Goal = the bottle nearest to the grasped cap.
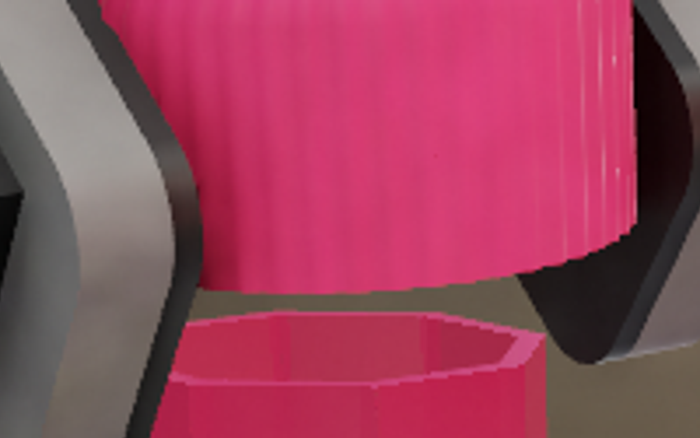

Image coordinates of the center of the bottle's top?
(321, 346)
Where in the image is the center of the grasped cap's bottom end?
(354, 224)
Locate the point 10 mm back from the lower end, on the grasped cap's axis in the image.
(342, 35)
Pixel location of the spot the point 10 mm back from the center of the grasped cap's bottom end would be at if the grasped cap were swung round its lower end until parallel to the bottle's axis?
(348, 33)
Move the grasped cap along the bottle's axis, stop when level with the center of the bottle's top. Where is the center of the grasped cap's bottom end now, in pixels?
(358, 345)
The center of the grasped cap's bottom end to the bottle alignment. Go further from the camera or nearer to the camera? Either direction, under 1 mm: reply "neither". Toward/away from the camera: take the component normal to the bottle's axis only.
neither
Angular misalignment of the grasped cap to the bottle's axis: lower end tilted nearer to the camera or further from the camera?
further
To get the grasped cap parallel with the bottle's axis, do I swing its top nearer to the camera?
no
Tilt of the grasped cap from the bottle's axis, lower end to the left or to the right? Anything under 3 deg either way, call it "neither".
neither
